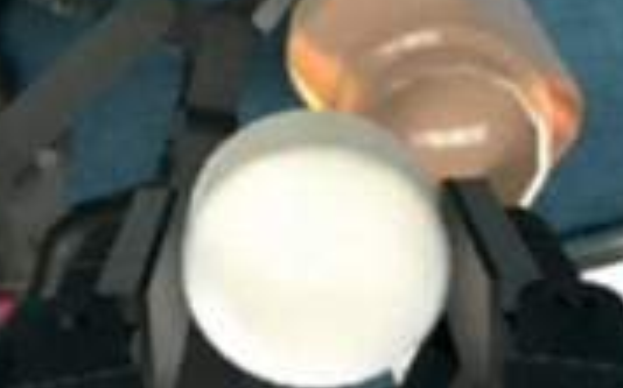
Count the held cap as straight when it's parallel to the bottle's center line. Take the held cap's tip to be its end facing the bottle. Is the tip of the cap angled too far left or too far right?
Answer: Too far left
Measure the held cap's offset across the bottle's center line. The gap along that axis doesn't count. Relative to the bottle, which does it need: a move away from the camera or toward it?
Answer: toward
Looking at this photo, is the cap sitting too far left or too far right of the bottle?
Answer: It's sitting too far left.
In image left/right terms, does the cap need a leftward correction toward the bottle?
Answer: No
